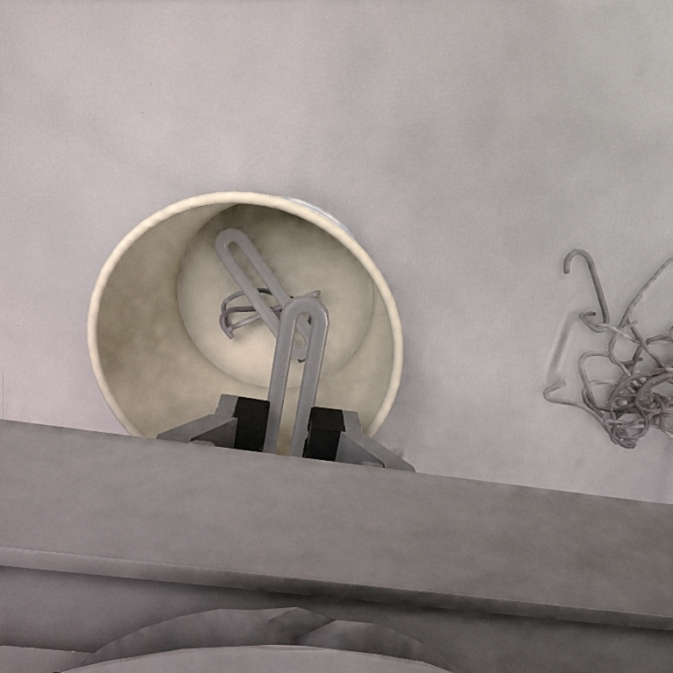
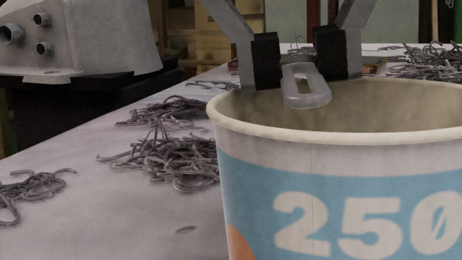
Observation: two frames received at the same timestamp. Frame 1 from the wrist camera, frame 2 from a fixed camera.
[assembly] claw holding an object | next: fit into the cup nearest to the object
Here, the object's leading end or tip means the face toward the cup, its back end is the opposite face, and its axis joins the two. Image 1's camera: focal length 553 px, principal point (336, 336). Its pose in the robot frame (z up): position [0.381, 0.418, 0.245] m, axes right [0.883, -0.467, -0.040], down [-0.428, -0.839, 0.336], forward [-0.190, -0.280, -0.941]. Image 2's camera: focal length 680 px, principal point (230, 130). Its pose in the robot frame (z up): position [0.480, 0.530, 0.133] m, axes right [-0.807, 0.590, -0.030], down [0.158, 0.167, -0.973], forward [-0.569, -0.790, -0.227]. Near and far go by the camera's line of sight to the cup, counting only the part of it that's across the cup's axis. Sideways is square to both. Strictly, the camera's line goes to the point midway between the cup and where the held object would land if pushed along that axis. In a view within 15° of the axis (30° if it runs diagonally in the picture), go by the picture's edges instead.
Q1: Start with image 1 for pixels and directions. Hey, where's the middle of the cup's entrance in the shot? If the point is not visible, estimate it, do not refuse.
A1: (243, 356)

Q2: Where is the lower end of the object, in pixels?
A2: (292, 390)

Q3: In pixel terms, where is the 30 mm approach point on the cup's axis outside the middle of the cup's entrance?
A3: (220, 400)

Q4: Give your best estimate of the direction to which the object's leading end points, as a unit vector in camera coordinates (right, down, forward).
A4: [-0.06, -0.32, 0.95]

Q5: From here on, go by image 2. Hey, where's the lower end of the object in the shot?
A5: (302, 88)

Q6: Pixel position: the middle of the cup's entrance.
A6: (355, 99)

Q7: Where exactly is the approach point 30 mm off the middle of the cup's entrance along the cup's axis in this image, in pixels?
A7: (356, 4)

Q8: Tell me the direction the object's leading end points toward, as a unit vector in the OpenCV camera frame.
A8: [0.12, 0.96, 0.25]

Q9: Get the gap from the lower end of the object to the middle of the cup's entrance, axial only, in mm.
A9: 2.9 mm

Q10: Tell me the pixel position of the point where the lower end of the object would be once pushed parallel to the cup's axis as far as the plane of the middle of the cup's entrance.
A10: (302, 97)

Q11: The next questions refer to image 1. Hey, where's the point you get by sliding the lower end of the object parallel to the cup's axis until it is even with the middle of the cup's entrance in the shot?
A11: (293, 385)

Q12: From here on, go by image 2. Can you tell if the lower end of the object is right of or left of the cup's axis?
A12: left

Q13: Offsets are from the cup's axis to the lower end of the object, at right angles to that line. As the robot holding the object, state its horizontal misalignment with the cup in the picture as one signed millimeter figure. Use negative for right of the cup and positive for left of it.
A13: +16.9 mm

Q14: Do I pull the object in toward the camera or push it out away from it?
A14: Pull it in toward the camera, 5.0 mm.

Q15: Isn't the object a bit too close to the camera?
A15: No

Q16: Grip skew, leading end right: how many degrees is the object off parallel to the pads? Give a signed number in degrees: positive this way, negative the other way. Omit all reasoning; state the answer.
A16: 0

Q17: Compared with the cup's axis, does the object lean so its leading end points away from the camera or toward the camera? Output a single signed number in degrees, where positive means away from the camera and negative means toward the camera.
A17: 2

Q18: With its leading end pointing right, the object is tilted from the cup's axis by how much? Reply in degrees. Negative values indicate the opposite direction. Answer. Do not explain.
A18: 5
